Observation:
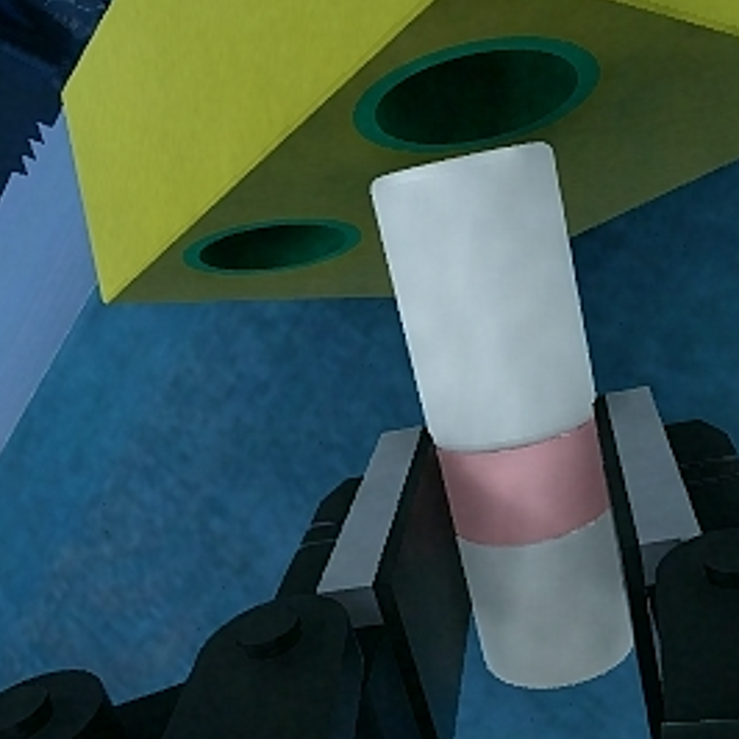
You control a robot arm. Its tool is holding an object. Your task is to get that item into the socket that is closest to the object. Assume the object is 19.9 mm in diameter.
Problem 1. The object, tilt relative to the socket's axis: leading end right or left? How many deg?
0.6° left
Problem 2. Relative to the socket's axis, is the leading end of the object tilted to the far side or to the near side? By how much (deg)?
17.2° to the near side
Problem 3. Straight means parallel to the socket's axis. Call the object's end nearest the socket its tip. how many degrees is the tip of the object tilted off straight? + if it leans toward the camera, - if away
+17.2°
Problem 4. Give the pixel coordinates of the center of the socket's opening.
(476, 101)
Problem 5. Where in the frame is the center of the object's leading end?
(459, 160)
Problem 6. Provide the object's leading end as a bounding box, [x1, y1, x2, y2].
[368, 139, 550, 180]
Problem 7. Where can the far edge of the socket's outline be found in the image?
(482, 139)
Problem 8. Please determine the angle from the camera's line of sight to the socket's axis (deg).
67.7
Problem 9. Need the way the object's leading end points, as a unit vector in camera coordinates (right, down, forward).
[-0.20, -0.93, -0.31]
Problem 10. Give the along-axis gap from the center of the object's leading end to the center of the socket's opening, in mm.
5.7
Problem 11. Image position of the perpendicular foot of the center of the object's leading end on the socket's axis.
(486, 154)
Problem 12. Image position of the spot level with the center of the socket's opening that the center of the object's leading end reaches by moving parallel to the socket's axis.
(449, 108)
